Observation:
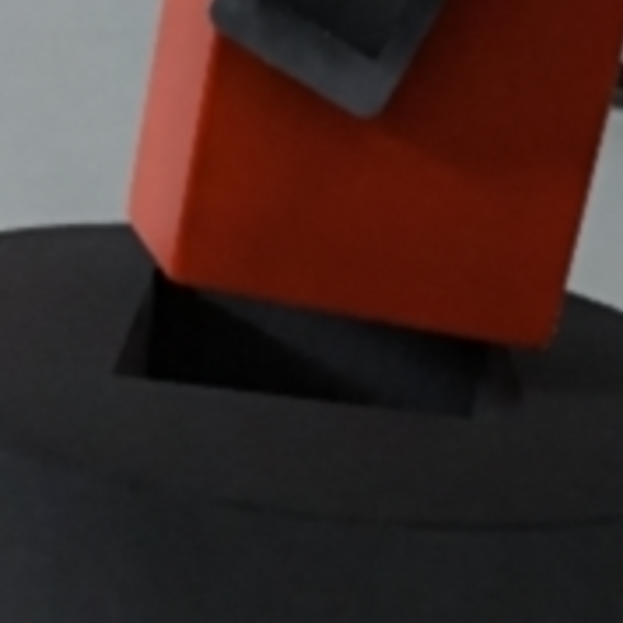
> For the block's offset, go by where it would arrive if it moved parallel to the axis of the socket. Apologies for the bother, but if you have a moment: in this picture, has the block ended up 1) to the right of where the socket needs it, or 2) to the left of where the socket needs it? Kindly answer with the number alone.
2
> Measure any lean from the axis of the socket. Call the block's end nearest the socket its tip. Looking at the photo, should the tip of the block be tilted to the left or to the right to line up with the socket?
To the right.
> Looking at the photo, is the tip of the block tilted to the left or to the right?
To the left.
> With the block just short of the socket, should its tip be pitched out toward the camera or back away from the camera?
Back away from the camera
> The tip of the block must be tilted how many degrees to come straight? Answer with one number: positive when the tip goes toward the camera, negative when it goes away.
-6.6°
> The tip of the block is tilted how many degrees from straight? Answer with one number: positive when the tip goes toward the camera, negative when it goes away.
+6.6°
